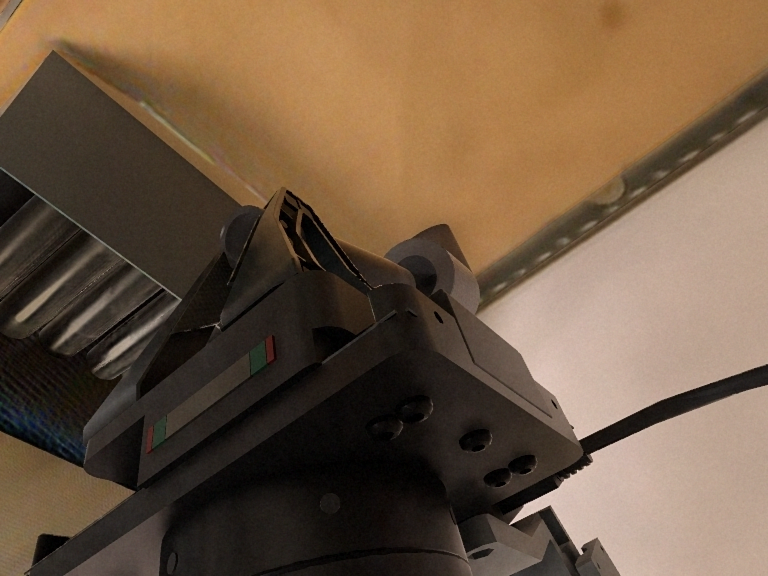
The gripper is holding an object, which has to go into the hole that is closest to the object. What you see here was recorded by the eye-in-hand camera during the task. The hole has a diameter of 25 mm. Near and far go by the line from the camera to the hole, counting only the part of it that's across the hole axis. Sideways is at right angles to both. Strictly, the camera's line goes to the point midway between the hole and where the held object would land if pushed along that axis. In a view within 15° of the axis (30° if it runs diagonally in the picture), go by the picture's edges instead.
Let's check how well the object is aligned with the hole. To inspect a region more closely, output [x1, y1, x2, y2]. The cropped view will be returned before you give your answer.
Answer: [350, 220, 520, 390]
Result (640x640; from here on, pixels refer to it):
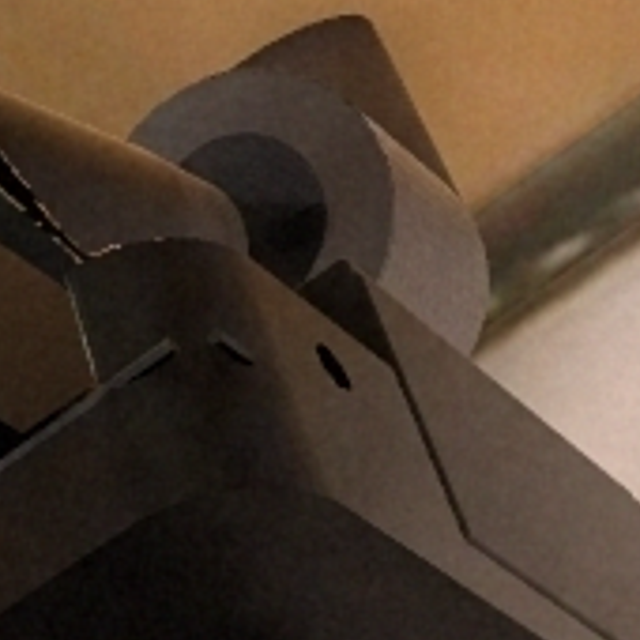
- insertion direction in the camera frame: [0.43, 0.22, 0.87]

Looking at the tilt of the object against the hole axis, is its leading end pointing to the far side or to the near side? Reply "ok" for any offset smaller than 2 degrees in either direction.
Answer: ok

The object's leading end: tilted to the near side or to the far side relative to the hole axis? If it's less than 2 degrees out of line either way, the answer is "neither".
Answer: neither

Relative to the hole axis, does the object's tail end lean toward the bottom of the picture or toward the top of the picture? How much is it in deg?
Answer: 5 degrees down

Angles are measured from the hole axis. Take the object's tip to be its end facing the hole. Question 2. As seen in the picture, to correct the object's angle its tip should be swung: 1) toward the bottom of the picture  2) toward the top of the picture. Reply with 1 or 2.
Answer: 1
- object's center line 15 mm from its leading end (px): [114, 235]
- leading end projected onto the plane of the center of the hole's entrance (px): [241, 291]
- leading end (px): [175, 256]
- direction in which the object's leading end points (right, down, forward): [0.48, 0.15, 0.86]
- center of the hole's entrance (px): [236, 224]

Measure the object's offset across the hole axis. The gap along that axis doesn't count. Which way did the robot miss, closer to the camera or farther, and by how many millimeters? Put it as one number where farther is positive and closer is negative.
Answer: -5.3 mm
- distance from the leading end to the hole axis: 9.0 mm
